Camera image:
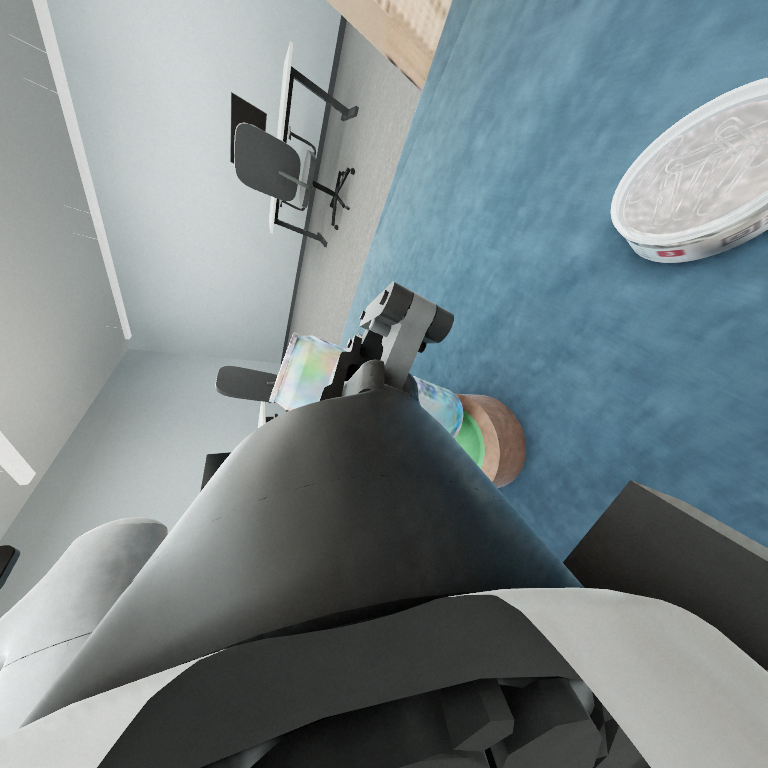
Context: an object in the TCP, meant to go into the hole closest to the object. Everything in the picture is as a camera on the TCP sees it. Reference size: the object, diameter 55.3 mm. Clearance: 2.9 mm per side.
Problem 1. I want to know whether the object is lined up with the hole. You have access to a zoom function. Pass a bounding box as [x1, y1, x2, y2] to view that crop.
[250, 300, 540, 590]
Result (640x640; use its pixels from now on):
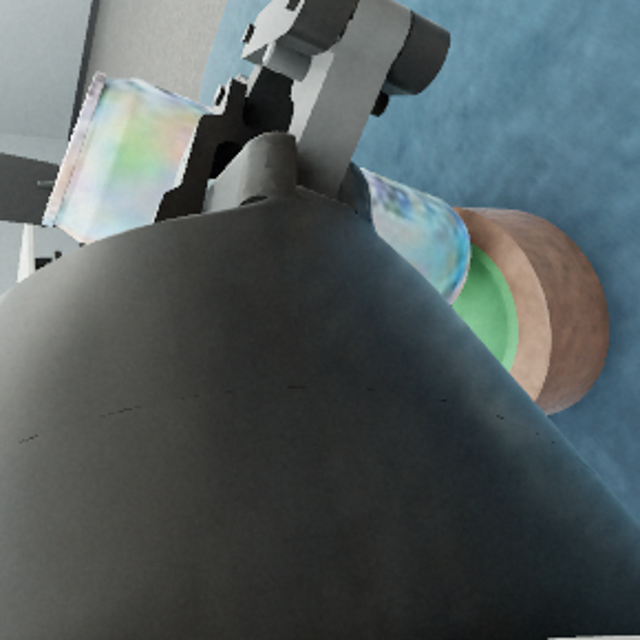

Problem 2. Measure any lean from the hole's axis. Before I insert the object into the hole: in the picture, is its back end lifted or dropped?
Lifted

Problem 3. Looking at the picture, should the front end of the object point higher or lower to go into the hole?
higher

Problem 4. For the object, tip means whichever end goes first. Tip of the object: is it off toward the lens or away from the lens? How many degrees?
Toward the lens, 3°

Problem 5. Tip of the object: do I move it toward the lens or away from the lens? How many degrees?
Away from the lens, 3°
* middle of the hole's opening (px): (445, 315)
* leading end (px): (426, 262)
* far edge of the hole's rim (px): (396, 316)
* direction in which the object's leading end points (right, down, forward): [0.86, 0.31, 0.40]
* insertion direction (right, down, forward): [0.85, 0.06, 0.53]
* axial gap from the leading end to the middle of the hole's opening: 8.3 mm
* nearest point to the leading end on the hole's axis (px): (432, 316)
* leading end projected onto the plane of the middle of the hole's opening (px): (439, 262)
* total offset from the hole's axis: 22.9 mm
